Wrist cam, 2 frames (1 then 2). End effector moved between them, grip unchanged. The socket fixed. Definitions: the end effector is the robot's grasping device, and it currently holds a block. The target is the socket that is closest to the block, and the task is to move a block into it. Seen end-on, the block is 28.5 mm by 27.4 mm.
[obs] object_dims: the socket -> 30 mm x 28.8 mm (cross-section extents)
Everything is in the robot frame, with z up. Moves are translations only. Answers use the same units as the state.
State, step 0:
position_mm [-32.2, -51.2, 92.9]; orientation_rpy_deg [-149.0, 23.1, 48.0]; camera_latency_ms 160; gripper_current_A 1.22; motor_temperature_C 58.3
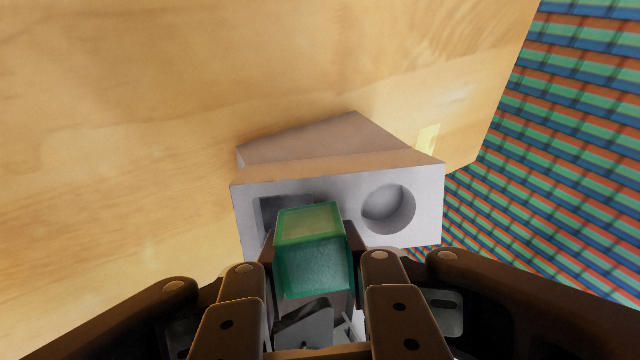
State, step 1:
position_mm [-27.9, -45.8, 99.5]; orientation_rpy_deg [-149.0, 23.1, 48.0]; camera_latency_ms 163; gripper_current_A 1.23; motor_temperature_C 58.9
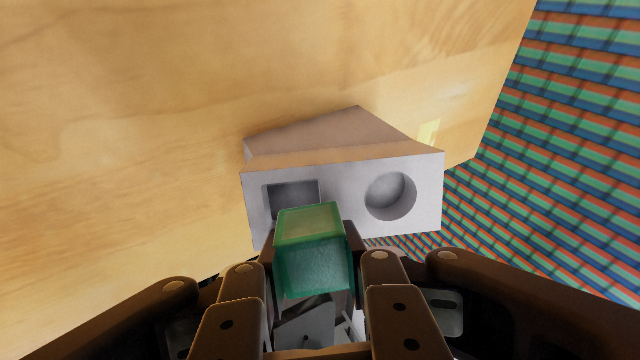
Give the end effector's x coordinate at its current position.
-27.9
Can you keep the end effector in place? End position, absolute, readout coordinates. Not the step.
[-27.9, -45.8, 99.5]
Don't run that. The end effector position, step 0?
[-32.2, -51.2, 92.9]
